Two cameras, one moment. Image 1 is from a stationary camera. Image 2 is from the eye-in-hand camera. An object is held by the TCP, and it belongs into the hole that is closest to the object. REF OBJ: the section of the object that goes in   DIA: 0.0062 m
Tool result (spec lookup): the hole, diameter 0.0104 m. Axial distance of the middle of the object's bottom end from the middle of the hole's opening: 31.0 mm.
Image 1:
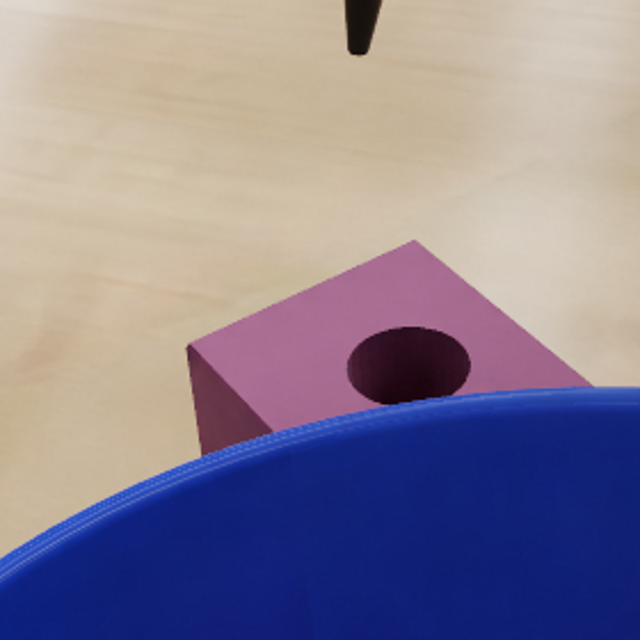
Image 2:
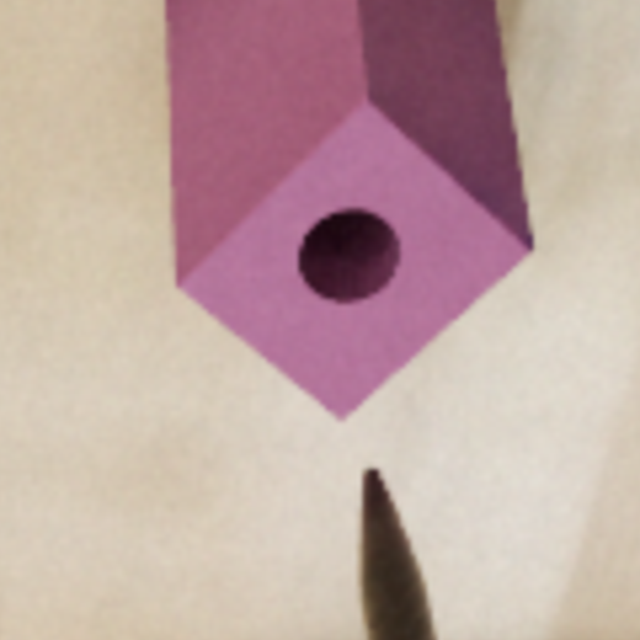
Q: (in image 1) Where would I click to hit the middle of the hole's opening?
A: (408, 366)
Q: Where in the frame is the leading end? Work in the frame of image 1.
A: (358, 49)
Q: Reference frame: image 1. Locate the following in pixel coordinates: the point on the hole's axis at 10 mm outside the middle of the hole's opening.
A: (405, 273)
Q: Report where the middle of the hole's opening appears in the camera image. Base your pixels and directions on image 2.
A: (349, 256)
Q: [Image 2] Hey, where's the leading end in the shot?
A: (371, 474)
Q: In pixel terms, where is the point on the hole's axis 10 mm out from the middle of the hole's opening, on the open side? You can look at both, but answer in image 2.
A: (354, 316)
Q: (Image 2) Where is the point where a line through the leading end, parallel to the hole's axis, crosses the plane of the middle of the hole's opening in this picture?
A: (353, 282)
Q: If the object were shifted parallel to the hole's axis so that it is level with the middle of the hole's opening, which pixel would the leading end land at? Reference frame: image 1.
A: (373, 366)
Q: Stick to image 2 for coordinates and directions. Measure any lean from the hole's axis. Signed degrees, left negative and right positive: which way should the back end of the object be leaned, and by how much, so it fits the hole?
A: -2°
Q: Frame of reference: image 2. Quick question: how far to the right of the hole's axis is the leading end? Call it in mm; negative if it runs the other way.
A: 0
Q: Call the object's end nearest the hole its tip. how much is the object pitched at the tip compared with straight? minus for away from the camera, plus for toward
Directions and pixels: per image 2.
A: -7°
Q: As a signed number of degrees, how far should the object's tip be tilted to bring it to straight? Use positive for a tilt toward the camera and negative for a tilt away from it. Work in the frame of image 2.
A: +7°
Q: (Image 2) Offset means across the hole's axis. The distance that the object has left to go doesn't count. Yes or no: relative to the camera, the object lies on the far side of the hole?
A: Yes
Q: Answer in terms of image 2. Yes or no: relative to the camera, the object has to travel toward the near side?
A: Yes
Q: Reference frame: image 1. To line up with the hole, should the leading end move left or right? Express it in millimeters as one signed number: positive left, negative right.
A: -3
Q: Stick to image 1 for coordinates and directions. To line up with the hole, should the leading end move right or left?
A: Right
